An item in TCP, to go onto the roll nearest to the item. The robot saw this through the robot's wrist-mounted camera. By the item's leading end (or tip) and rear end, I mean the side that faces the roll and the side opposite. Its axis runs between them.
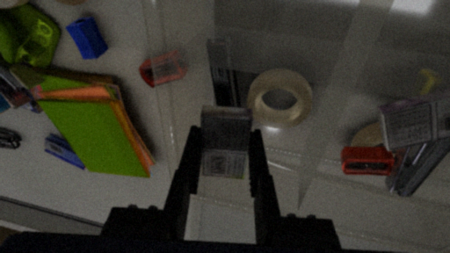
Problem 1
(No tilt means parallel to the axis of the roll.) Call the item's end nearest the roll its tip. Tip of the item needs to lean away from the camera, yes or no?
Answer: No
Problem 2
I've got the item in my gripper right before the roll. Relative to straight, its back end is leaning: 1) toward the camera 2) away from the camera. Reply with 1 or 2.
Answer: 1
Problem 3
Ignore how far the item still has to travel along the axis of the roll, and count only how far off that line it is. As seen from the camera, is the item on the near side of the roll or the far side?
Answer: far
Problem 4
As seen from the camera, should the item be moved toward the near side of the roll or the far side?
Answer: near
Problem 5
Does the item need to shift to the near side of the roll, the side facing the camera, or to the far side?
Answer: near
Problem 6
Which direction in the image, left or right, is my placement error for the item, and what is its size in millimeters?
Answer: Left, 30.1 mm
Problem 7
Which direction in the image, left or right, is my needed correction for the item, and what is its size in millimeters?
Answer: Right, 30.1 mm
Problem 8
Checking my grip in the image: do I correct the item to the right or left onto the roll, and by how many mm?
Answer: Right, 30.1 mm
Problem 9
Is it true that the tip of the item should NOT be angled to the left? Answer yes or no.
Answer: yes
